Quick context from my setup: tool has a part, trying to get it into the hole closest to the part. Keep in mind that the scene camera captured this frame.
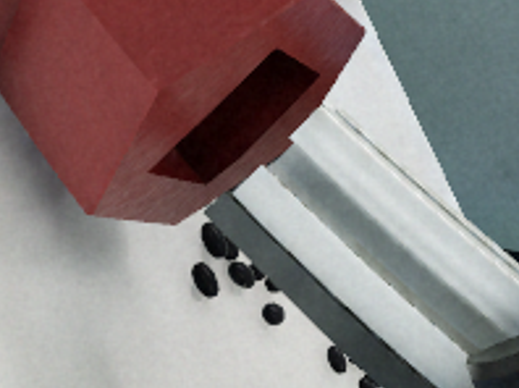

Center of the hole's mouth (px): [239, 122]
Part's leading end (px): [276, 158]
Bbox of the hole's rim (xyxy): [146, 45, 321, 186]
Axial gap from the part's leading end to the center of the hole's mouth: 8 mm
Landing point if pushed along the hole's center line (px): [244, 125]
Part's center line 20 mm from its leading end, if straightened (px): [360, 242]
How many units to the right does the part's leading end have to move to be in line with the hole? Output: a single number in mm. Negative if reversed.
0
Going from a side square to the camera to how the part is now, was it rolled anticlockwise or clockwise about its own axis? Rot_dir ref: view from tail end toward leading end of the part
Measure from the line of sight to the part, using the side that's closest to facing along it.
Anticlockwise
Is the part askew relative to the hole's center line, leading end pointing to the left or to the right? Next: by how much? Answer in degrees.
1 degree left
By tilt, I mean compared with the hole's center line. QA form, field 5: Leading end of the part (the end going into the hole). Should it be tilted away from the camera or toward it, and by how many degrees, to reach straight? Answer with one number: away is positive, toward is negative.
8°
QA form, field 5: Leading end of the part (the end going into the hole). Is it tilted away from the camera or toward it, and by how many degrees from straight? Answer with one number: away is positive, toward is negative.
-8°
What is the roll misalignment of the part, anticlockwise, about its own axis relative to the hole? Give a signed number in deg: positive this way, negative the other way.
1
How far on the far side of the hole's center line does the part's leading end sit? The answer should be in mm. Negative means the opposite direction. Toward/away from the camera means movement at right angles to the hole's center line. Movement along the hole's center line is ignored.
2
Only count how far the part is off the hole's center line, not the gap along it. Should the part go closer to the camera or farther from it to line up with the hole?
Closer
